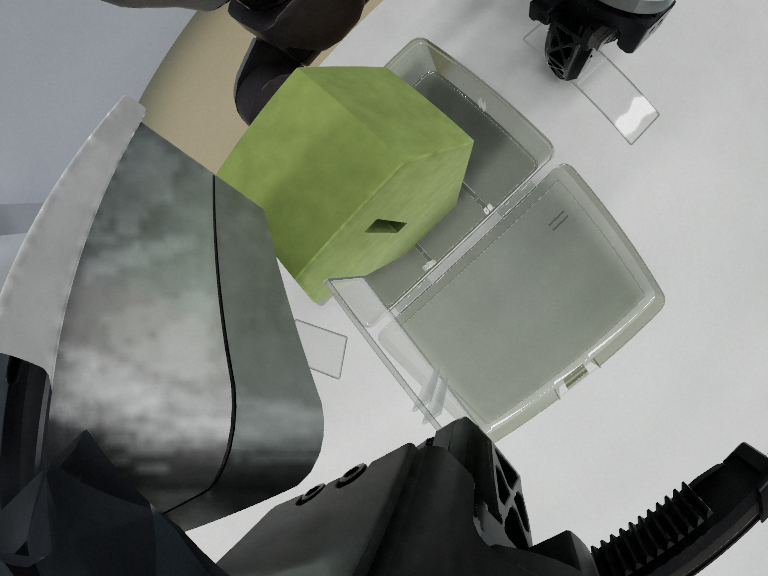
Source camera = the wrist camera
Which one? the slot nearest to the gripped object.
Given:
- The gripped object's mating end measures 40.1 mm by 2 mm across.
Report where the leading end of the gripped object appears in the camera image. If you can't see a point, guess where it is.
[346, 278]
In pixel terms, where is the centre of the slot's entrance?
[388, 227]
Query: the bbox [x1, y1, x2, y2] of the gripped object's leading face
[322, 275, 364, 282]
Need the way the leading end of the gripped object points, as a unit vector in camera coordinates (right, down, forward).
[-0.60, -0.79, 0.11]
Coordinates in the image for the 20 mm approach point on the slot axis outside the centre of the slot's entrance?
[420, 261]
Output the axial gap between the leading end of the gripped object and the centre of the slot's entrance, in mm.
7
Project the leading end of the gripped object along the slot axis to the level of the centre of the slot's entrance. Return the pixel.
[334, 264]
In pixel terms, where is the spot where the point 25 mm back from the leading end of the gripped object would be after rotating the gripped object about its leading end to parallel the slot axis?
[389, 327]
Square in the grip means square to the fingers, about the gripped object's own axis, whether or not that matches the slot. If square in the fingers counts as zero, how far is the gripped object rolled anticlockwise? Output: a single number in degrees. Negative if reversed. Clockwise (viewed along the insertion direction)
1
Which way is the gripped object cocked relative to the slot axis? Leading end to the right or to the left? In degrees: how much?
4 degrees right
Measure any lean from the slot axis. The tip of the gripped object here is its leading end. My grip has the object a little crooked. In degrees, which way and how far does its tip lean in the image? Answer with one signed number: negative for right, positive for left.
-4°
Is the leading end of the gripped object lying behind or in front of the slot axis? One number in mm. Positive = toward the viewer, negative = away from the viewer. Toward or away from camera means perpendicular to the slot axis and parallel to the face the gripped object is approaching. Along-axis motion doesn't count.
15
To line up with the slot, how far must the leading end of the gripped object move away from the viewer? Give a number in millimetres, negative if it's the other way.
15
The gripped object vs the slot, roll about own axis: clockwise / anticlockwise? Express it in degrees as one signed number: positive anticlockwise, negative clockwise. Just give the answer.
-6
